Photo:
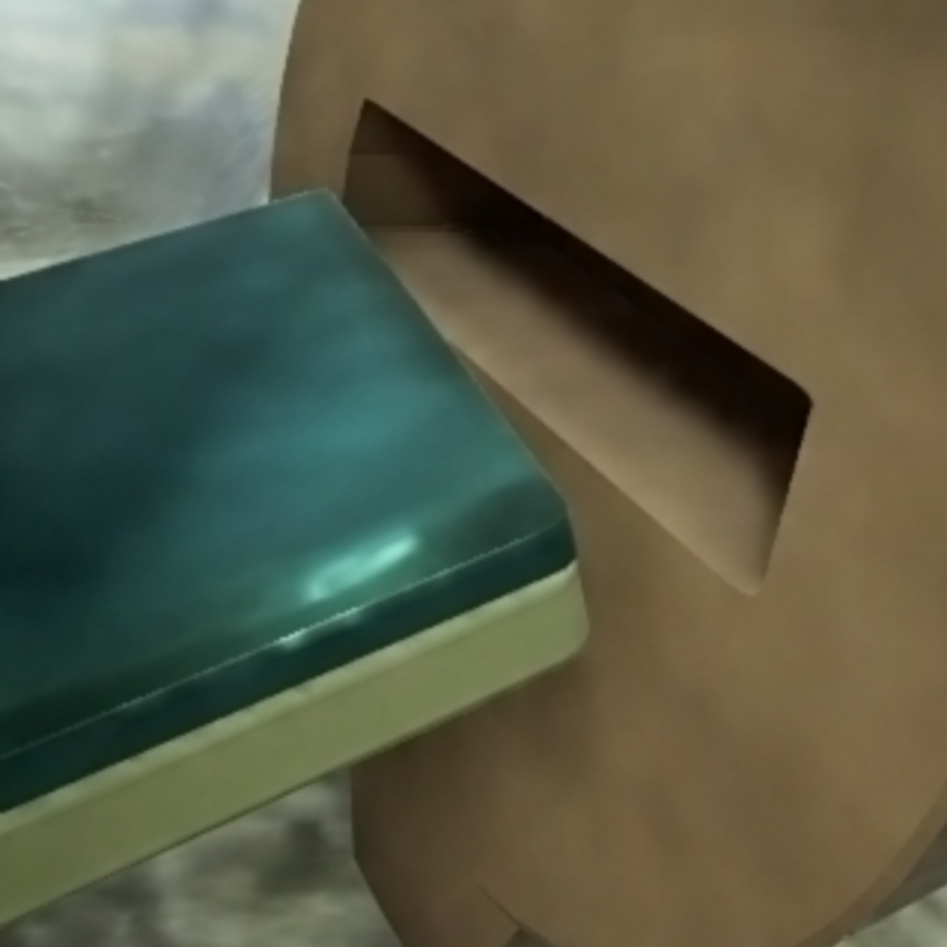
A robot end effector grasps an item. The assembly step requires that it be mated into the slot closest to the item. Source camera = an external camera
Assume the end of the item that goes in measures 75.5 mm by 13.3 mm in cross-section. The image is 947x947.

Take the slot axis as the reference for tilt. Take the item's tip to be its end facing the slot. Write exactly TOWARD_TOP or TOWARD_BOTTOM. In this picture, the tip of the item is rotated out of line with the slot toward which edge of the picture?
TOWARD_TOP

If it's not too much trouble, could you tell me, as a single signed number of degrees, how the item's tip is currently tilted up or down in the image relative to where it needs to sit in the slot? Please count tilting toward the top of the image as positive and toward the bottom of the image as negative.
+15°

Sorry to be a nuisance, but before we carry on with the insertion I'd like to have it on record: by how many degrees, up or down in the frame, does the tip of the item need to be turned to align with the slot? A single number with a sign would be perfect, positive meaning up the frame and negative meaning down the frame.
-15°

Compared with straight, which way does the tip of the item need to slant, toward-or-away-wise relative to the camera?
Away from the camera

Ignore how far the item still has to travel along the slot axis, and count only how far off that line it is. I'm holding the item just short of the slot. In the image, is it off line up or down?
down

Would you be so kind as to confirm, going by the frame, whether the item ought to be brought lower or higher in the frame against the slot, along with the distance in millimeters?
Higher, 6 mm

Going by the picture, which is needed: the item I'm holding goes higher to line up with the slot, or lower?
higher
